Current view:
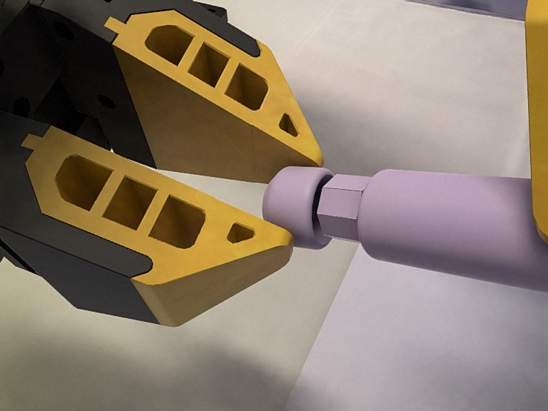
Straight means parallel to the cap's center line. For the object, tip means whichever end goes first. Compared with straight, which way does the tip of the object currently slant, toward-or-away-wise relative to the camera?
Away from the camera
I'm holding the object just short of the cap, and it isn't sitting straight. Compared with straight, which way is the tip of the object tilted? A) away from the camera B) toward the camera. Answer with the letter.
A
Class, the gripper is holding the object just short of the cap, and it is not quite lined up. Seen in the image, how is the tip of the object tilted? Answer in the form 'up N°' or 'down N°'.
up 2°
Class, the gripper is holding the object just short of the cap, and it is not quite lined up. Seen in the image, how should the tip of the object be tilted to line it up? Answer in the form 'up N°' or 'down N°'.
down 2°
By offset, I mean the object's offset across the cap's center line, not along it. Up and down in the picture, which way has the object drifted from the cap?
Up
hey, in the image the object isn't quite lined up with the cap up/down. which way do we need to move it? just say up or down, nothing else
down
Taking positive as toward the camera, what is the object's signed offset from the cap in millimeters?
+2.0 mm
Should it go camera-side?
No.
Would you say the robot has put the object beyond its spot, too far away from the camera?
No
